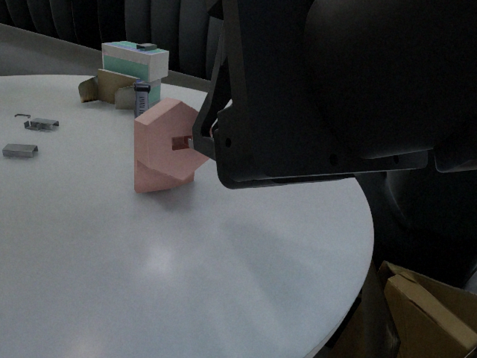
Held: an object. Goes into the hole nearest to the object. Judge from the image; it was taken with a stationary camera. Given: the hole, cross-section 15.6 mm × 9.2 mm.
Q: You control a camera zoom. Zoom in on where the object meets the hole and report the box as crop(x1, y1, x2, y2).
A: crop(140, 90, 240, 190)
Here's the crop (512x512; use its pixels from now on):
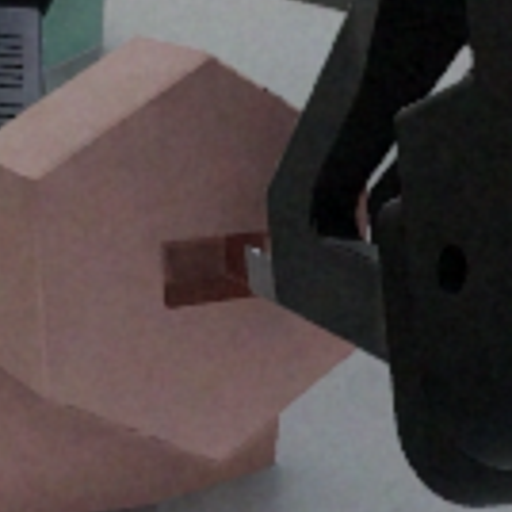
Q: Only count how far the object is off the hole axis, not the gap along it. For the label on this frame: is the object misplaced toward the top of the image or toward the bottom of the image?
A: Top
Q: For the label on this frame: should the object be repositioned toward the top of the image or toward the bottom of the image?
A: Bottom
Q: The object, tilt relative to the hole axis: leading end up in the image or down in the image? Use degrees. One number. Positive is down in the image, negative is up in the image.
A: -1.3
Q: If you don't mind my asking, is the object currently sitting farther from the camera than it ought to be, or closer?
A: closer
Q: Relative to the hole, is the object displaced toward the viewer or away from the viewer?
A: Toward the viewer
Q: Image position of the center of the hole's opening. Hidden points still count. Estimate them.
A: (215, 269)
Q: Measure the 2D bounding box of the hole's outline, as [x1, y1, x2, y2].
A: [161, 230, 266, 309]
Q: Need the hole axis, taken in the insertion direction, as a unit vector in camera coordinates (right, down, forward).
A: [-0.62, -0.31, 0.72]
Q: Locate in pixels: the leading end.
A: (291, 260)
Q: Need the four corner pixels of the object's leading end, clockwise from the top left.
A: (245, 246), (332, 227), (336, 273), (249, 293)
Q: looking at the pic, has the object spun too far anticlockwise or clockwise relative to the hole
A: anticlockwise
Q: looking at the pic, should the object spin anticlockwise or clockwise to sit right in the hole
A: clockwise
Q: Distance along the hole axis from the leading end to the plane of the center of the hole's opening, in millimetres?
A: 20.2 mm
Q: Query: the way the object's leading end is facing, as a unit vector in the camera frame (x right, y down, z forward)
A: [-0.60, -0.33, 0.73]
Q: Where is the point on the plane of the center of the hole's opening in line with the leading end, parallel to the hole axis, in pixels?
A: (214, 227)
